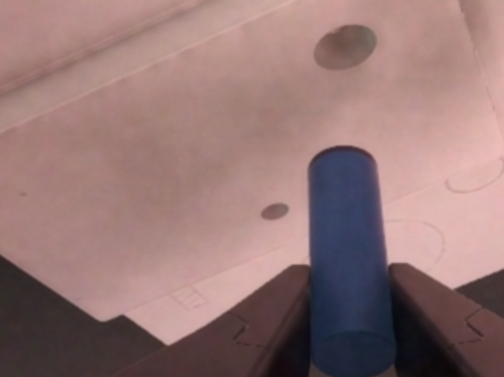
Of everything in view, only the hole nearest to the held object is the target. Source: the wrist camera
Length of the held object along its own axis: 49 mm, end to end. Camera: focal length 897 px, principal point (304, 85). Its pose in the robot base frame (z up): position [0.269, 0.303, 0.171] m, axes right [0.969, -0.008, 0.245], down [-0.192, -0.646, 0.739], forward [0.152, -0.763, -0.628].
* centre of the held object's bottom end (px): (342, 169)
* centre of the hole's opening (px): (345, 48)
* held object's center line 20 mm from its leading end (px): (347, 236)
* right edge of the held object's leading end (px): (376, 161)
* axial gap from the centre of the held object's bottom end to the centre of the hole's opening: 37.8 mm
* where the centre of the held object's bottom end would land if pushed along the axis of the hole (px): (302, 50)
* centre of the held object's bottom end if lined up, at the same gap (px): (390, 164)
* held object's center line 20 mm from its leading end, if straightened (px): (368, 243)
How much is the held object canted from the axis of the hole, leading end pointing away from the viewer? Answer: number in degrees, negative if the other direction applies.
+13
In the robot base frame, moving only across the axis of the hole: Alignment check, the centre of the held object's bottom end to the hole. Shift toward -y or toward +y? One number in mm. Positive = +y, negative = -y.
-2.3
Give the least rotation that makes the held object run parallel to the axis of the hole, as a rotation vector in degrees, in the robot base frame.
[10, 13, 0]
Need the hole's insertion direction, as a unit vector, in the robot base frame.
[0.00, 0.00, -1.00]
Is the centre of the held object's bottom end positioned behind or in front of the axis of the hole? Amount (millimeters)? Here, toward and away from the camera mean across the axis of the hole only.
5.0 mm in front
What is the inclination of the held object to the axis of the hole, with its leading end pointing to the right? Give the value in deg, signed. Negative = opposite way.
+10
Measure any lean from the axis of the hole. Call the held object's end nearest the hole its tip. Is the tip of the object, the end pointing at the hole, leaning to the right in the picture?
Yes
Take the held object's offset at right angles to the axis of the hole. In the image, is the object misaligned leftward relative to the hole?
Yes
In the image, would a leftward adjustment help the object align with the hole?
No
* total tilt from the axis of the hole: 16°
